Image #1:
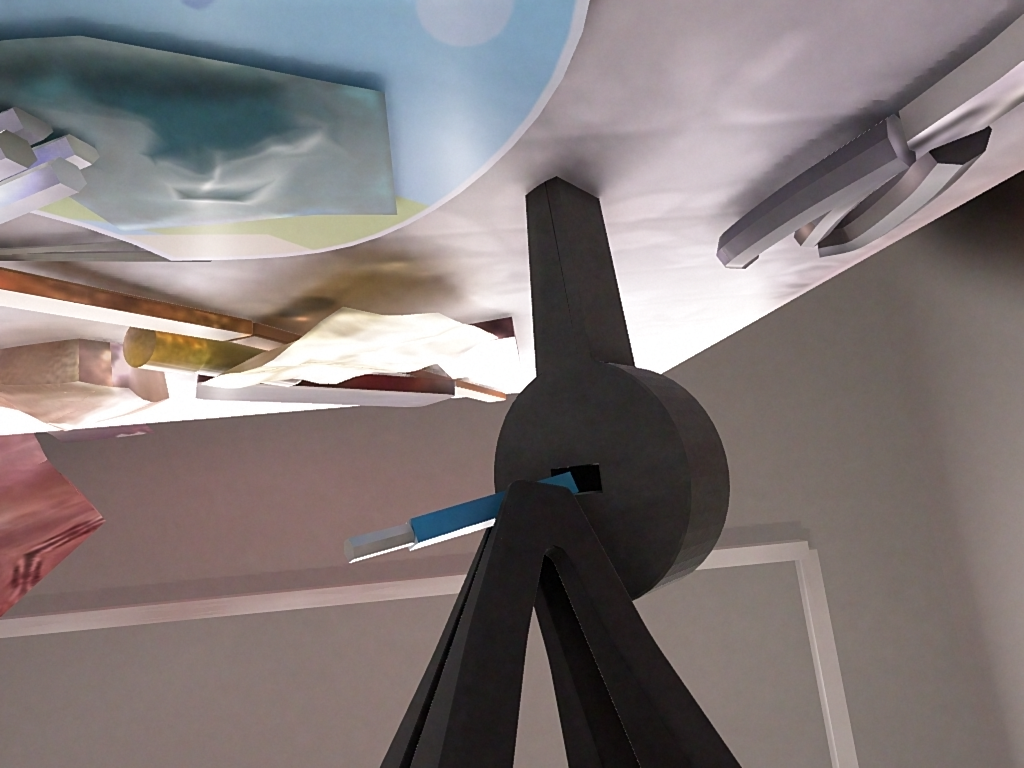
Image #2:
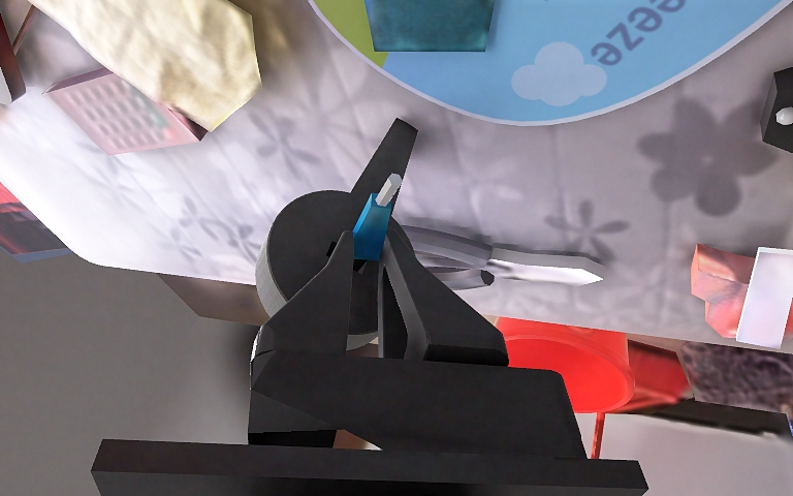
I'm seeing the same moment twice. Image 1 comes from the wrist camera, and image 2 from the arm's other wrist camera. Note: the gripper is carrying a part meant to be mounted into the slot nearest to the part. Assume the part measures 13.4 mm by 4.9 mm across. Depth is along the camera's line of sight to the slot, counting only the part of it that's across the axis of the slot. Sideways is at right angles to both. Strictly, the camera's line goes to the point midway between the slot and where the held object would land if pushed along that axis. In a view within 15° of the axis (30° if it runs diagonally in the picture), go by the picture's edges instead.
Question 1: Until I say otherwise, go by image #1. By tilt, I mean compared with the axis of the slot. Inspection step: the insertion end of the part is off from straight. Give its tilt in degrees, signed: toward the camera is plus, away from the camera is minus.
10°
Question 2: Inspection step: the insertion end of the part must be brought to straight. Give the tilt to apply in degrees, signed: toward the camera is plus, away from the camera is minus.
-10°
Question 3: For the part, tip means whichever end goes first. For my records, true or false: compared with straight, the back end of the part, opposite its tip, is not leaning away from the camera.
False
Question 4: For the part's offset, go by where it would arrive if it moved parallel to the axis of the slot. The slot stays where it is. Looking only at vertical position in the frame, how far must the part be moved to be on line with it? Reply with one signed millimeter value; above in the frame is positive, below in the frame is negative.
+1.9 mm
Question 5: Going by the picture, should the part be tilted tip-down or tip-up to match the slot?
tip-down
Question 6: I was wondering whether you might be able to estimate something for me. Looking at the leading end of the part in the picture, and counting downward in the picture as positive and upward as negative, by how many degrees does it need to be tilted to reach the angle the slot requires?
+7°
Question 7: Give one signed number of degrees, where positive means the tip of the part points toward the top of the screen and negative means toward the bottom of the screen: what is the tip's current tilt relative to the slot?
7
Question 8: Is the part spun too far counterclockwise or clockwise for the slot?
Counterclockwise
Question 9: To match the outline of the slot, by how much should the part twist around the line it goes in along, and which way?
Clockwise, 17°.
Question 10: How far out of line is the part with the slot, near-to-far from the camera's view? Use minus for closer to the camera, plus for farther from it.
-3.5 mm
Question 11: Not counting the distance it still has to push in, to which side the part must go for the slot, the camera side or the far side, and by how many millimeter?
To the far side, 3.5 mm.
